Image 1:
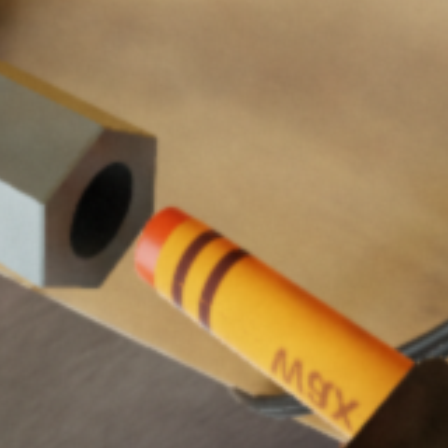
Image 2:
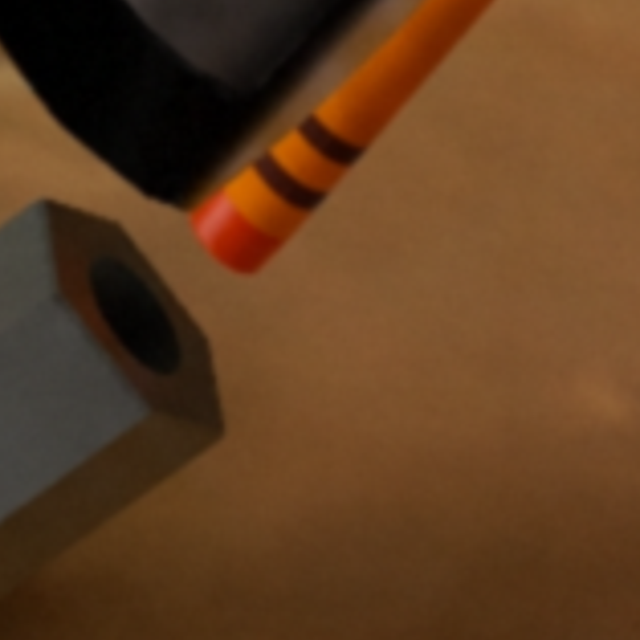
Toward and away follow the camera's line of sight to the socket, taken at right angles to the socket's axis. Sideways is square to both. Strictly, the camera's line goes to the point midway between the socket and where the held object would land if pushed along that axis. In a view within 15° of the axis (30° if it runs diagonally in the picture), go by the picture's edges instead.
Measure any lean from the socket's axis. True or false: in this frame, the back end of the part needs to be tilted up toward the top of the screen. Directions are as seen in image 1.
True
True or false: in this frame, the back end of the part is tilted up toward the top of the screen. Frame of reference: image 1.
False
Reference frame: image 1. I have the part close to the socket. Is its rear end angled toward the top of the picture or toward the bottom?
Bottom
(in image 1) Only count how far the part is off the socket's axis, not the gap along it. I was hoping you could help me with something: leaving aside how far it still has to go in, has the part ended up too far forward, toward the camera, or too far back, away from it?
forward
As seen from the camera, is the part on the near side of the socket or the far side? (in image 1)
near
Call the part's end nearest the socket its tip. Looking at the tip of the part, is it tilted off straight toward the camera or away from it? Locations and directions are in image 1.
Away
